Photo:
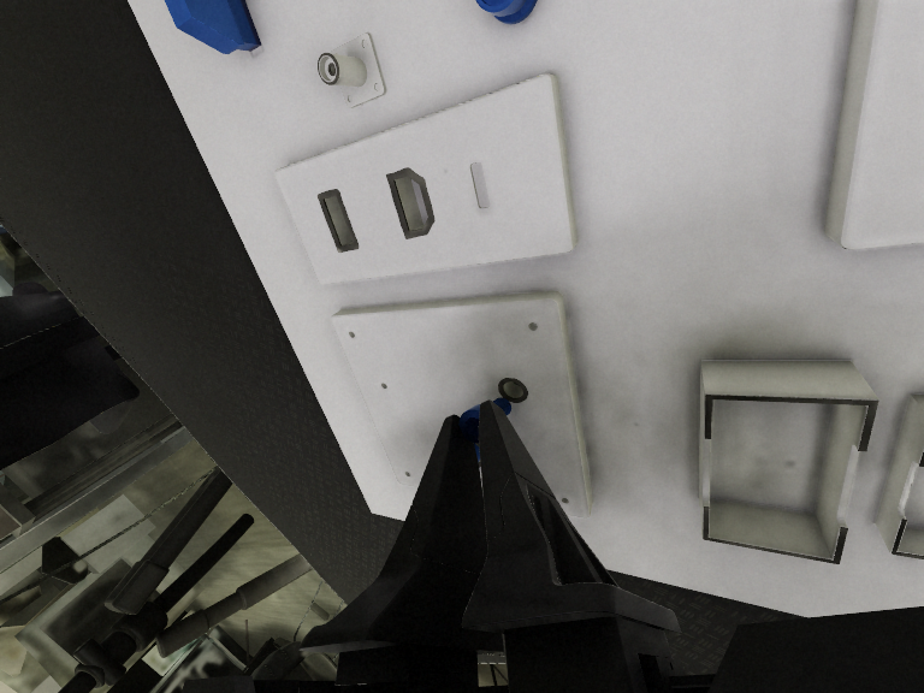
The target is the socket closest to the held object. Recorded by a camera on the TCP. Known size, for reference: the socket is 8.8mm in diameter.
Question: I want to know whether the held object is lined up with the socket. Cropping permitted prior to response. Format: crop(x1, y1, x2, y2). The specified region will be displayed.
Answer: crop(420, 350, 560, 490)
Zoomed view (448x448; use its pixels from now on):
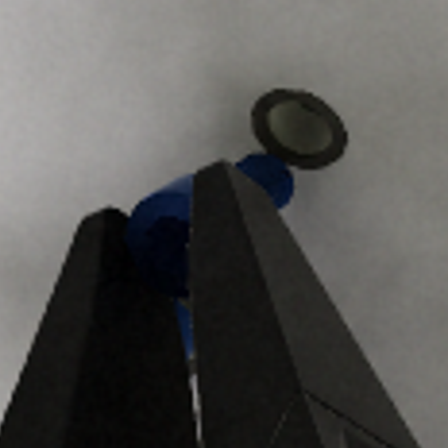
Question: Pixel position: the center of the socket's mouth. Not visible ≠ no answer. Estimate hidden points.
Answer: [298, 130]
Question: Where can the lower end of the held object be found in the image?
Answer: [265, 181]
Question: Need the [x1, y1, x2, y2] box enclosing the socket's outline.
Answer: [265, 101, 330, 158]
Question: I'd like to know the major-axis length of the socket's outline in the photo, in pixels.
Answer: 68
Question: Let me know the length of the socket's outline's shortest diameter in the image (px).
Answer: 51
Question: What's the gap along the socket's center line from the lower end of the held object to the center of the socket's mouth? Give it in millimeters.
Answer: 2.0 mm
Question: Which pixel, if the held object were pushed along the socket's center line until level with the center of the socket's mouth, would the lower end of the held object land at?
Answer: [270, 172]
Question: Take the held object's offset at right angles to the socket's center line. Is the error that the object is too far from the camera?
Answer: Yes
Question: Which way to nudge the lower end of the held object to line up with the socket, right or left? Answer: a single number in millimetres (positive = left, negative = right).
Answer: -0.5
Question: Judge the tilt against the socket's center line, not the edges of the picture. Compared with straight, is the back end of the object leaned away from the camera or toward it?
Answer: Toward the camera
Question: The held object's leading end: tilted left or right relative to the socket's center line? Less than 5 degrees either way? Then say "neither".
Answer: Right
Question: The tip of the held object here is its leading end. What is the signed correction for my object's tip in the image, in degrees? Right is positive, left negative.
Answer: -11°
